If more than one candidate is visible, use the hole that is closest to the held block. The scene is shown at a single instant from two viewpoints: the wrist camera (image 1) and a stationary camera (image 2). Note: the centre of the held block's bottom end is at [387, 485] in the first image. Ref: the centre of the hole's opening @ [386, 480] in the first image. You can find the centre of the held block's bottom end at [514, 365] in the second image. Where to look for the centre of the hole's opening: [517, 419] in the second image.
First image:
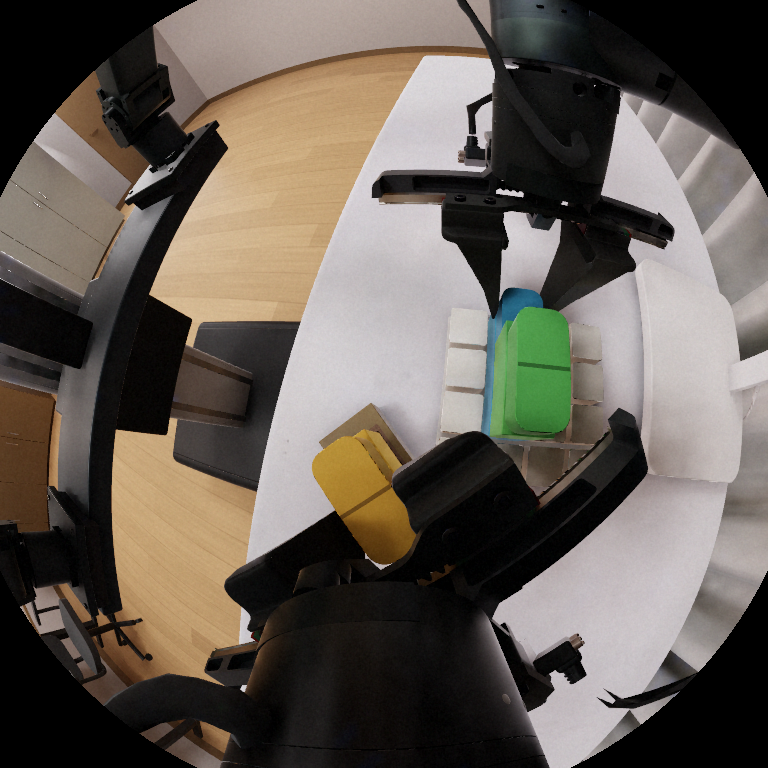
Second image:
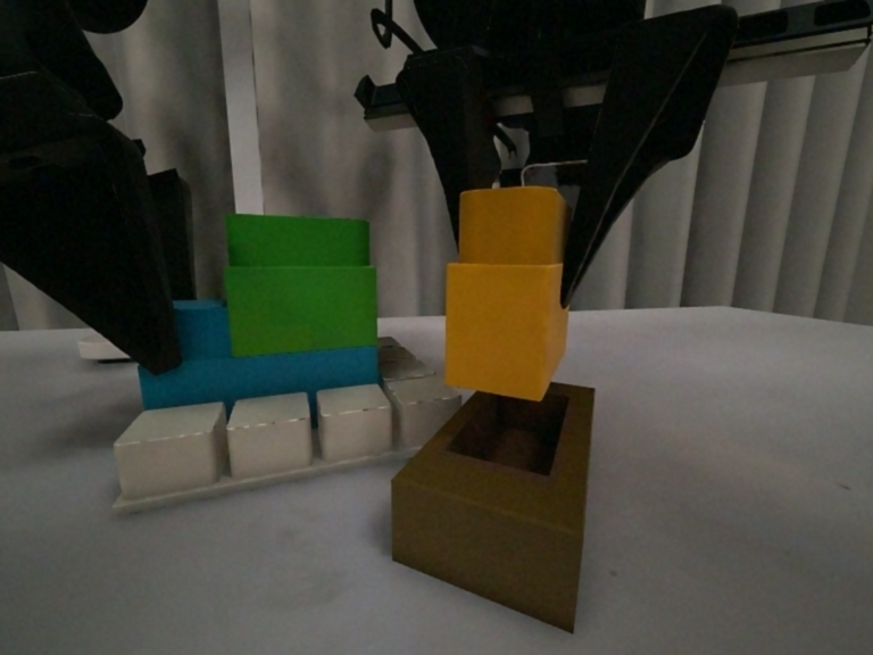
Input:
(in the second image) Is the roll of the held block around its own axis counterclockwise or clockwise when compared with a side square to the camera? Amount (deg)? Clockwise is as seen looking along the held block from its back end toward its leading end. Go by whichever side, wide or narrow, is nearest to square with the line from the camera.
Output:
clockwise, 12.4°

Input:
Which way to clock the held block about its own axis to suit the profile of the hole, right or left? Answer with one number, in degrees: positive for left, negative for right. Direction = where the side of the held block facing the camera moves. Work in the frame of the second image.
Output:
-0.7

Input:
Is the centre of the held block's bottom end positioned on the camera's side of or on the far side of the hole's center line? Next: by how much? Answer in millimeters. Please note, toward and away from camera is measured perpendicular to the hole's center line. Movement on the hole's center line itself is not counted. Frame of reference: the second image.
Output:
far side, 4 mm

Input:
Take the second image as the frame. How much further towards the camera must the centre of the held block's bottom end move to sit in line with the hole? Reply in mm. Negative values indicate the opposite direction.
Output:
4

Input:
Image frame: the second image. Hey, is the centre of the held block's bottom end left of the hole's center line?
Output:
yes

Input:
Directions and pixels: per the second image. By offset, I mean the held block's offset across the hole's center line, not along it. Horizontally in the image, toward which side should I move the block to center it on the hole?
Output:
The right.

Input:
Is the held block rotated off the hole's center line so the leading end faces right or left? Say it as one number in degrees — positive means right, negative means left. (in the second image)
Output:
0.0
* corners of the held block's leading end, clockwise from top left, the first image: [341, 458], [378, 432], [435, 512], [396, 537]
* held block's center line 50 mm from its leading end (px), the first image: [368, 499]
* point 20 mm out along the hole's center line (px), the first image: [380, 484]
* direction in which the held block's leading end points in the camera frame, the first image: [0.18, 0.21, 0.96]
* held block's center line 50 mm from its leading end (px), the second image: [522, 224]
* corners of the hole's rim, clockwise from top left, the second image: [498, 385], [569, 396], [549, 476], [443, 450]
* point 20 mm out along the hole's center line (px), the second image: [520, 367]
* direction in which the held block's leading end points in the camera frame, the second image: [-0.01, 0.98, 0.20]
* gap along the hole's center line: 19 mm
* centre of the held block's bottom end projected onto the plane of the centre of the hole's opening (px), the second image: [511, 414]
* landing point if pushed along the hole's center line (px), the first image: [392, 482]

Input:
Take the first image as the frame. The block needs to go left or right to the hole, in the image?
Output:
Left

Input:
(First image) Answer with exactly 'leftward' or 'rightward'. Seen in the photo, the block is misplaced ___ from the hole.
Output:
rightward
